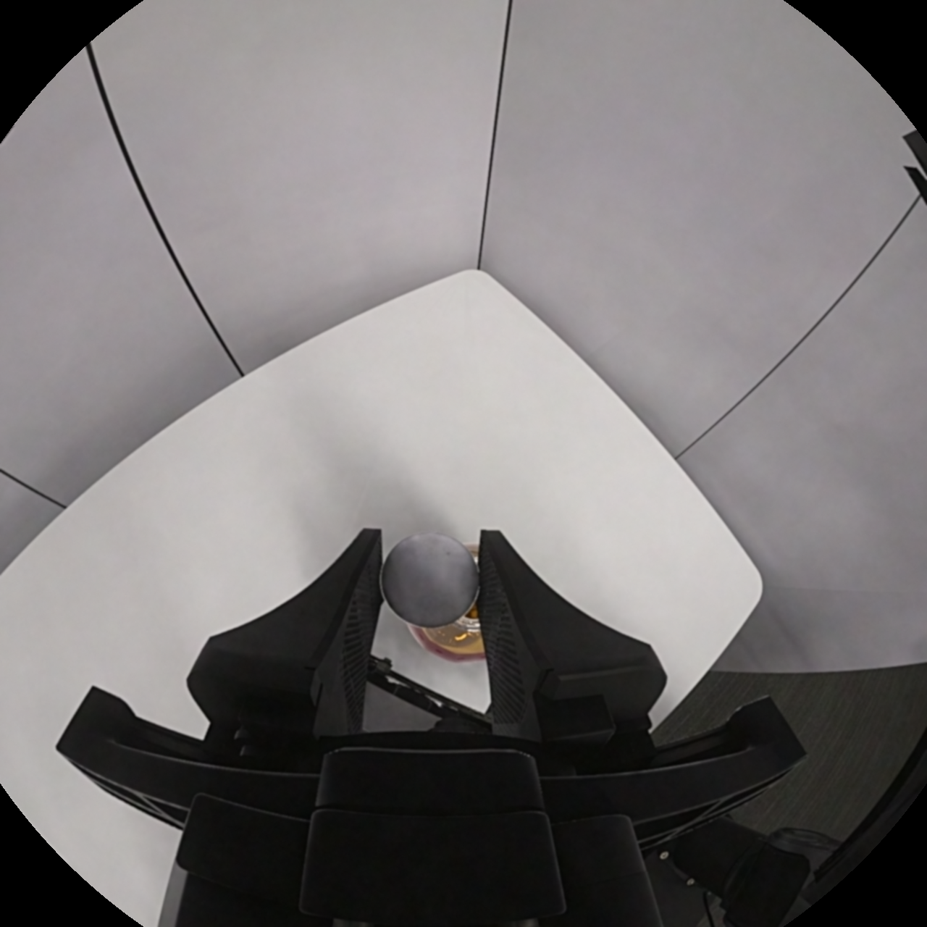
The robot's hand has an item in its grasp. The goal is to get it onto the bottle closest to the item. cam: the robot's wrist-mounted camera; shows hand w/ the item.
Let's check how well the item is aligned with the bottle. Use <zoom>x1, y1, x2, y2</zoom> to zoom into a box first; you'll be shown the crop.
<zoom>300, 410, 580, 690</zoom>
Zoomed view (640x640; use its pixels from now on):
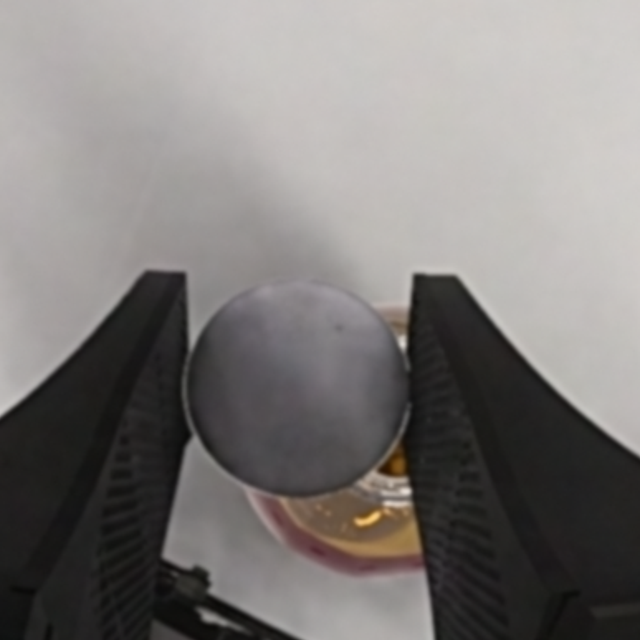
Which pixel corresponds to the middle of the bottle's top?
[405, 409]
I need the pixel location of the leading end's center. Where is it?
[299, 396]
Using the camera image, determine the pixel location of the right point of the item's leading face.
[403, 397]
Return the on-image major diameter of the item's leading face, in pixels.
208 px
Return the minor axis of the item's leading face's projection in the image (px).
202 px
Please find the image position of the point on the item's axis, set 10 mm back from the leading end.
[297, 387]
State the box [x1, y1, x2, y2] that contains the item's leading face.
[195, 295, 403, 499]
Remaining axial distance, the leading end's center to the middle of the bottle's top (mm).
Can't tell exactly when looking along the axis: roughly 2 to 17 mm. A side view would help.
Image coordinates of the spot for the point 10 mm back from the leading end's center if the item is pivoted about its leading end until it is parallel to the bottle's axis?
[297, 387]
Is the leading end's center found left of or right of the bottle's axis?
left
